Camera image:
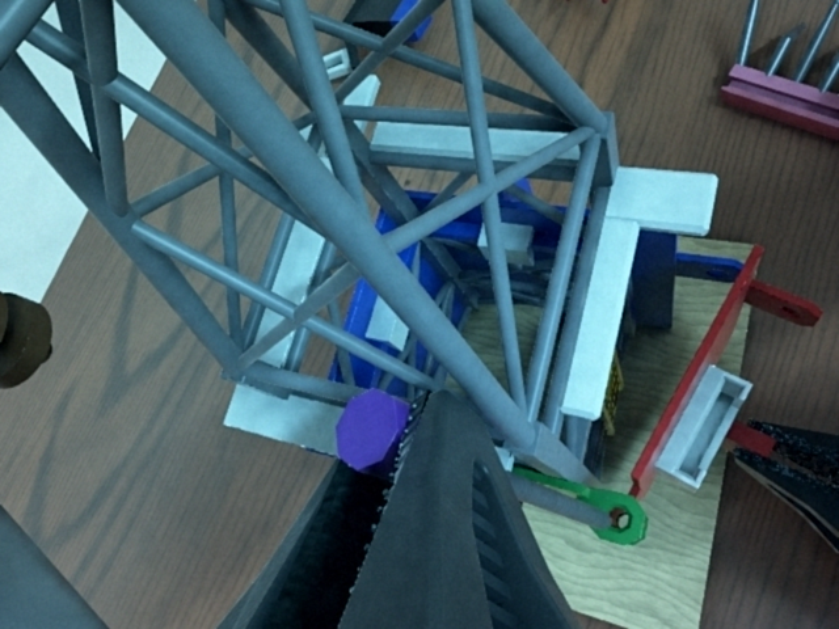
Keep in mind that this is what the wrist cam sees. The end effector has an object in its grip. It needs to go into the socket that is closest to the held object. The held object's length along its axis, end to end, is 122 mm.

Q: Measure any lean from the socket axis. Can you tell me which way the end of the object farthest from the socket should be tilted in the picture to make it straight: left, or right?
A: Right
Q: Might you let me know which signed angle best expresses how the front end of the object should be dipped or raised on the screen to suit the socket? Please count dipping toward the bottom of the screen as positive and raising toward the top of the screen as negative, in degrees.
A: -7°
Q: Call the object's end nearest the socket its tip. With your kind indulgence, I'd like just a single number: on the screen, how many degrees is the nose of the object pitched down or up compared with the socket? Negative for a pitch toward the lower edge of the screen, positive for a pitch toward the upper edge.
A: -7°
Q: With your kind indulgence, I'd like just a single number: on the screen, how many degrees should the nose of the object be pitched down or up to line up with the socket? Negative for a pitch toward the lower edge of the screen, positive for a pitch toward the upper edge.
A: +7°
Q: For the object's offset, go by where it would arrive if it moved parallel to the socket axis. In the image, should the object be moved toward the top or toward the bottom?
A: Top
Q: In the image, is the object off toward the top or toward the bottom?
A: Bottom
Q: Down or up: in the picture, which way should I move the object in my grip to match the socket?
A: up
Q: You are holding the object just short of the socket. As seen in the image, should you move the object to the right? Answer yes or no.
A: Yes
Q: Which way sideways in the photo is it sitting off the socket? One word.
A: left
